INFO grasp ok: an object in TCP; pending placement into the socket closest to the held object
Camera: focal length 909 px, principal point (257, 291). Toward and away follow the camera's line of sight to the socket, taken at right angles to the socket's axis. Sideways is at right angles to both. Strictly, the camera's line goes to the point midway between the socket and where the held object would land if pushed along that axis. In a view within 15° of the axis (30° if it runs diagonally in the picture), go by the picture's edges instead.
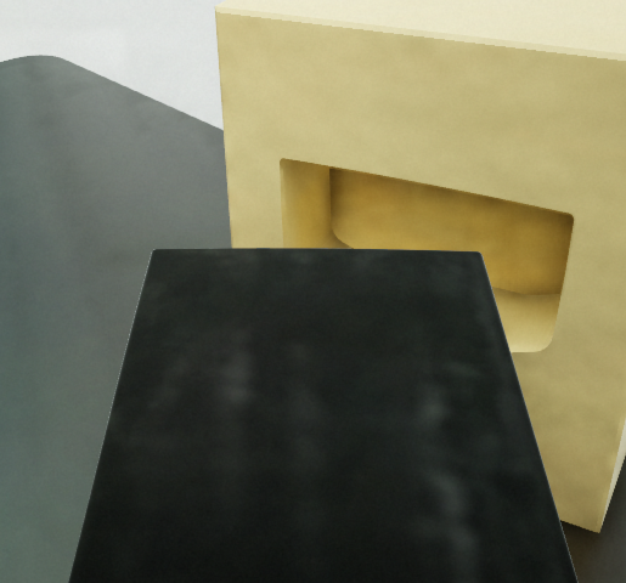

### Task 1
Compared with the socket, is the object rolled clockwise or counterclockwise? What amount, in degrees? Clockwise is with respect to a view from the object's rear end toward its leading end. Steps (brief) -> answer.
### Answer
Across its leading end, its midline runs from (159, 318) to (472, 320)
Matched to the socket, that would run from (159, 321) to (472, 317)
So it's rolled about 2° clockwise
Final answer: clockwise, 2°
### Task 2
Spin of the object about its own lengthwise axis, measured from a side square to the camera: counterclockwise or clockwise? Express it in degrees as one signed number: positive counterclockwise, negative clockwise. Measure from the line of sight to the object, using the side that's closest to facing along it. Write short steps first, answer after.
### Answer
Across its leading end, its midline runs from (159, 318) to (472, 320)
Square to the camera, that would run from (159, 319) to (472, 319)
So it's rolled about 0°
Final answer: 0
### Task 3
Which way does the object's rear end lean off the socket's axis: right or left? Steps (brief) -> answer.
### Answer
Leading end at (314, 319)
50 mm back along its center line: (314, 554)
If it were straight, that would be at (142, 515)
The difference has a component of 155.7 px right
At about 7.86 px/mm, that's 155.7 / 7.86 = 19.8 mm
Its rear end leans asin(19.8 / 50) = 23° that way, so its leading end points left
Final answer: right
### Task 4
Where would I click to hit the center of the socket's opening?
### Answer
(412, 258)
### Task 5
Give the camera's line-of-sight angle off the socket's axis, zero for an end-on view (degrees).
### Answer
36°
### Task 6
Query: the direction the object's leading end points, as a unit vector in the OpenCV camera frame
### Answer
[0.05, -0.57, 0.82]
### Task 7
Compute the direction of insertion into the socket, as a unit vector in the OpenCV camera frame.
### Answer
[0.50, -0.49, 0.72]
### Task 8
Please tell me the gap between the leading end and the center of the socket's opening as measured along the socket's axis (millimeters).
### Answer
27.7 mm
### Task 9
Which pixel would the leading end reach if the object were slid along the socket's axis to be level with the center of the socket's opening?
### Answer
(379, 245)
